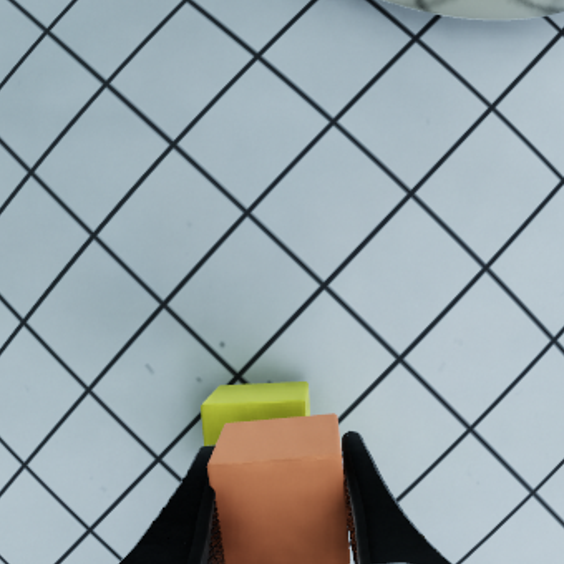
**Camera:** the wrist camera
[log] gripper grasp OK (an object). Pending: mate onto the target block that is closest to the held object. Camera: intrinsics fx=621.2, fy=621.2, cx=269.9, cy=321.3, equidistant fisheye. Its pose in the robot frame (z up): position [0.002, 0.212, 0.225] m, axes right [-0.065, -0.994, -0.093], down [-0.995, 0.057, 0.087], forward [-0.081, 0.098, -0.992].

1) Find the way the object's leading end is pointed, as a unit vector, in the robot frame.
[0.09, 0.02, -1.00]
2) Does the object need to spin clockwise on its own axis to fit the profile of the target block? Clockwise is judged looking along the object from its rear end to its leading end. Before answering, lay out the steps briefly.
Across its leading end, its midline runs from (231, 472) to (341, 463)
Matched to the target block, that would run from (230, 470) to (341, 465)
So it's rolled about 3° anticlockwise
Answer: Yes
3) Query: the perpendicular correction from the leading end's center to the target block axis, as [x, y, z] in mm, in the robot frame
[2.3, 10.4, 0.0]
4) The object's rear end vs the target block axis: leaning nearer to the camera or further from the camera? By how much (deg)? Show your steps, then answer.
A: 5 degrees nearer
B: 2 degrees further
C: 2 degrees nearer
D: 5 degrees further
If it were straight, the object would be seen about 19° from end-on
It's seen about 24° from end-on
Its rear end leans 24 - 19 = 5° further from the camera, so its leading end points nearer to the camera
Answer: D
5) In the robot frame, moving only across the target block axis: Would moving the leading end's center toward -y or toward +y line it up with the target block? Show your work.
Move to the right ≈ -10.5 mm, along [-0.34, -0.94, 0.00]
Move further from the camera ≈ 1.4 mm, along [-0.94, 0.34, 0.00]
y: -10.5 × -0.94 + 1.4 × 0.34 = 10.3 mm
Answer: +y
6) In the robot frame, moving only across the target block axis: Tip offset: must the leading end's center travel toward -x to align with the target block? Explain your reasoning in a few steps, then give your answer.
Move to the right ≈ -10.5 mm, along [-0.34, -0.94, 0.00]
Move further from the camera ≈ 1.4 mm, along [-0.94, 0.34, 0.00]
x: -10.5 × -0.34 + 1.4 × -0.94 = 2.3 mm
Answer: No
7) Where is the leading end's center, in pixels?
(286, 468)
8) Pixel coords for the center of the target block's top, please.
(255, 454)
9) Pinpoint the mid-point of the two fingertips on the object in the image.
(283, 464)
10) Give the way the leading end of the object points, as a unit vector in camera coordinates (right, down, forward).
[0.07, -0.17, 0.98]
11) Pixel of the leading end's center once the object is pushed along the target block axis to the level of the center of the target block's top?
(287, 459)
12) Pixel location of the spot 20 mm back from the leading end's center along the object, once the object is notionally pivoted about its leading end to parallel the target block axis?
(281, 490)
